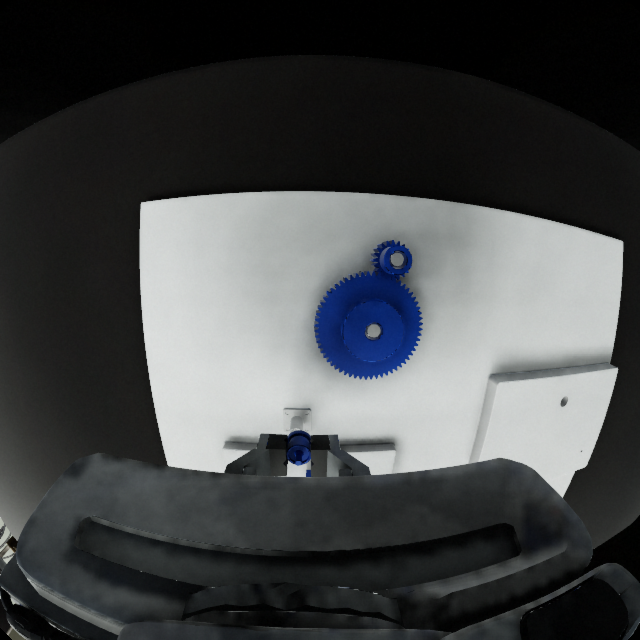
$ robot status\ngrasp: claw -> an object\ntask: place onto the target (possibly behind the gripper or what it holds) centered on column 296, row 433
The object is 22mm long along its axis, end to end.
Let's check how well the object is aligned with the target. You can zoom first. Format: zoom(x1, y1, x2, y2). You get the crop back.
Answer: zoom(250, 400, 350, 500)
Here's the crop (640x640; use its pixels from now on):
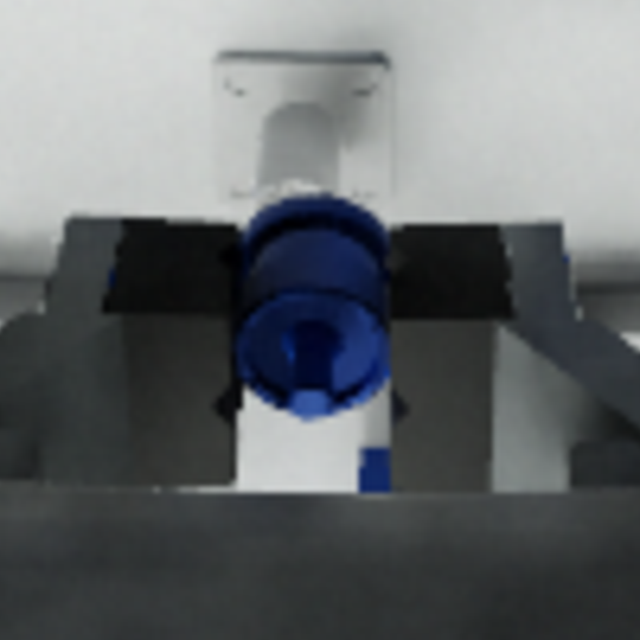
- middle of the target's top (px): (294, 216)
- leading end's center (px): (317, 260)
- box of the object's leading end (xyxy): [234, 190, 399, 327]
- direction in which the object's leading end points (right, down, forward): [-0.04, -0.16, 0.99]
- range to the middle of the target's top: 18.6 cm
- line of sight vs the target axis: 32.1°
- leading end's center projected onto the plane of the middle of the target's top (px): (321, 204)
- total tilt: 1.7°
